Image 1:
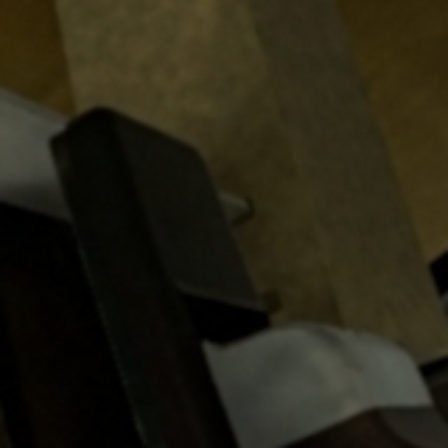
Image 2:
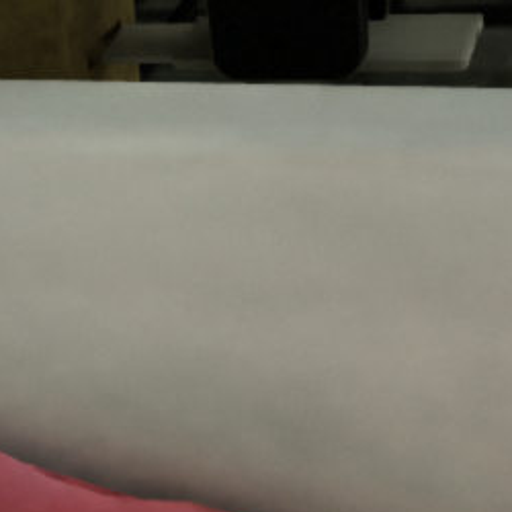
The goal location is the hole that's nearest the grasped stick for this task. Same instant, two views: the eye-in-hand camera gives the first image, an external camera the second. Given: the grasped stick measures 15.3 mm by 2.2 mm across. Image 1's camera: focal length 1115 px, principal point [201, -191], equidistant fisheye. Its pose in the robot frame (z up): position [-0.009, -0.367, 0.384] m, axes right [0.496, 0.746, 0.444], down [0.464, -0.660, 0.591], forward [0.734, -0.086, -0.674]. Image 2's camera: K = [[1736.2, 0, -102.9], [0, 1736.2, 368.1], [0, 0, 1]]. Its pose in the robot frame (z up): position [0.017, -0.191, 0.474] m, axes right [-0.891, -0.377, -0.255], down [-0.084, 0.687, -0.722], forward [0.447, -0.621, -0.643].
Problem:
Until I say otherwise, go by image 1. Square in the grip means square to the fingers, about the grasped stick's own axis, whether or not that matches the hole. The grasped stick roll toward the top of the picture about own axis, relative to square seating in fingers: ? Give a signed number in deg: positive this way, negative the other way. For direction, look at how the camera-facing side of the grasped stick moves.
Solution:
1.2

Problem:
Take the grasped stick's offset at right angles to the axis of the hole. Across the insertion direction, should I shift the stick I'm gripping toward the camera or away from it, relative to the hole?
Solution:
I should shift it away from the camera.

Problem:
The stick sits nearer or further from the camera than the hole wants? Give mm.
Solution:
Nearer, 2.8 mm.

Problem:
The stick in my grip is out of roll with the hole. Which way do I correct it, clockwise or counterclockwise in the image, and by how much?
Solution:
Clockwise, by 6.6°.

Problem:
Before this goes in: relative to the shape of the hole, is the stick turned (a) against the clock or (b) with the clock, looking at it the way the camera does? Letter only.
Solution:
a
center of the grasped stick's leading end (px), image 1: [210, 226]
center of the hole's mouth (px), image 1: [200, 229]
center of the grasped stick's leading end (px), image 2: [112, 43]
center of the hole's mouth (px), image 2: [105, 44]
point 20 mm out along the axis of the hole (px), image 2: [225, 44]
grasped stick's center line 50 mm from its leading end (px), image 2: [433, 43]
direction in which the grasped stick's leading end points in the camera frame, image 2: [-0.89, -0.08, 0.45]
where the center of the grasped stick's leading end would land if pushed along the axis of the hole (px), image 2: [98, 43]
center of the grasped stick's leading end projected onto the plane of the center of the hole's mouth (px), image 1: [219, 229]

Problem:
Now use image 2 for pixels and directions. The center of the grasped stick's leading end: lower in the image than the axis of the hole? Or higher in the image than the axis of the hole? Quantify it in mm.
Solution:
higher, 0.1 mm

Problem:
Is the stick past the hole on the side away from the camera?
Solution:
No

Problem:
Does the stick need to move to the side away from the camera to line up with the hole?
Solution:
Yes
